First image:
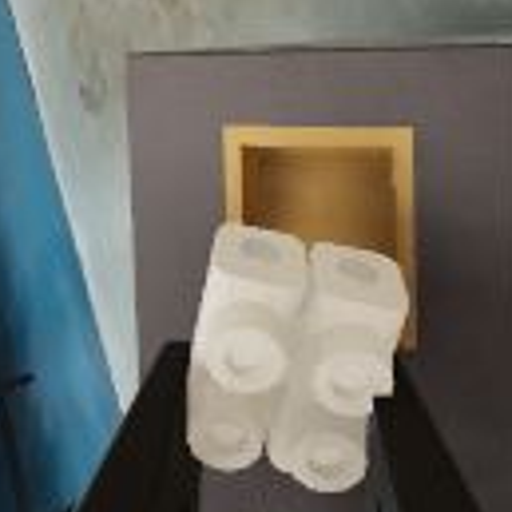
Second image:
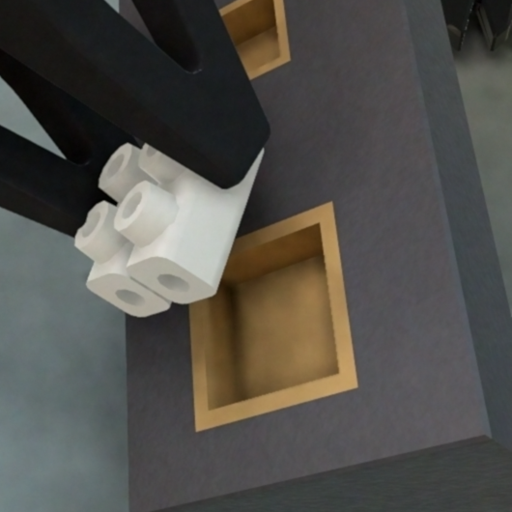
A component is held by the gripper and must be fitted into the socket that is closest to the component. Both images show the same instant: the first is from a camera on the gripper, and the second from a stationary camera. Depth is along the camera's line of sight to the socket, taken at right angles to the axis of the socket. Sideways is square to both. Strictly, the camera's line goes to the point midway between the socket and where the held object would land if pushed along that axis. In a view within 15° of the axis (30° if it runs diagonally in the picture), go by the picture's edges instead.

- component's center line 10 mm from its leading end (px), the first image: (286, 381)
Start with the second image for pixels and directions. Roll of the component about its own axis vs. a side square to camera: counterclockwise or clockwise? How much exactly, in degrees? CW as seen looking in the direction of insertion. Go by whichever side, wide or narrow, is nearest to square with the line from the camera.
counterclockwise, 31.1 degrees
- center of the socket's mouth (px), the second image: (264, 316)
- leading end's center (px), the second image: (202, 236)
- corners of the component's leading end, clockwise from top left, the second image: (185, 188), (269, 150), (221, 293), (137, 318)
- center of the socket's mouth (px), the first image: (316, 232)
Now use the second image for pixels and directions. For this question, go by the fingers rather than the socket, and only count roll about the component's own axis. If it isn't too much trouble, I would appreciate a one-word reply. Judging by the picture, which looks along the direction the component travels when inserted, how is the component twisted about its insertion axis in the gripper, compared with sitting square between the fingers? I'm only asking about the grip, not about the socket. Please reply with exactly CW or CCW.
CW
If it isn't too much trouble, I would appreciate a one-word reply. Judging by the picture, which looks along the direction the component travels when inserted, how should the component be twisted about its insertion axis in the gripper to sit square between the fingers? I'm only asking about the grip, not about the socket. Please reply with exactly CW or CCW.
CCW
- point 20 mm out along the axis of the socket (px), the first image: (279, 280)
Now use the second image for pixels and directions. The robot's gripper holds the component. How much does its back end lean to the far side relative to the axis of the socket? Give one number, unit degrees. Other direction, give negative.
20.9
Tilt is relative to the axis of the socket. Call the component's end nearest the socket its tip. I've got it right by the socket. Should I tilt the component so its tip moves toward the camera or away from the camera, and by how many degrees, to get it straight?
Tip away from the camera, 20.9°
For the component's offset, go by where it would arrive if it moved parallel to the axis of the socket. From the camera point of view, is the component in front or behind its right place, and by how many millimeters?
Behind, 4.3 mm
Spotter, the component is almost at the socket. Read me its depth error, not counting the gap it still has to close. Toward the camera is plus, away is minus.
-4.3 mm
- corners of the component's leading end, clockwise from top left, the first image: (220, 220), (394, 256), (344, 414), (186, 380)
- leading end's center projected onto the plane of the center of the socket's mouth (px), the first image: (313, 277)
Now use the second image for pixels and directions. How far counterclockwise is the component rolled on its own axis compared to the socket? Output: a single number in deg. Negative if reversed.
-15.8
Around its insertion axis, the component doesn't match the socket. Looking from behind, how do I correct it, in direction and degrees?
Counter-clockwise by 15.8°
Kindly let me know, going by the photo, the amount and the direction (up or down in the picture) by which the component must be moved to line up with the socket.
Down, 4.8 mm
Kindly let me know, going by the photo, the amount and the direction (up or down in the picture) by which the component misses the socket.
Up, 4.8 mm
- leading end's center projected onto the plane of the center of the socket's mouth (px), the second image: (263, 278)
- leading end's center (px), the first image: (285, 321)
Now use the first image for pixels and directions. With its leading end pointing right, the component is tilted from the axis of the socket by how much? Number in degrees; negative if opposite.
-15.1
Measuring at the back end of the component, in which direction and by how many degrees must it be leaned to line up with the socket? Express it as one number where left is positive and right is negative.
+15.1°
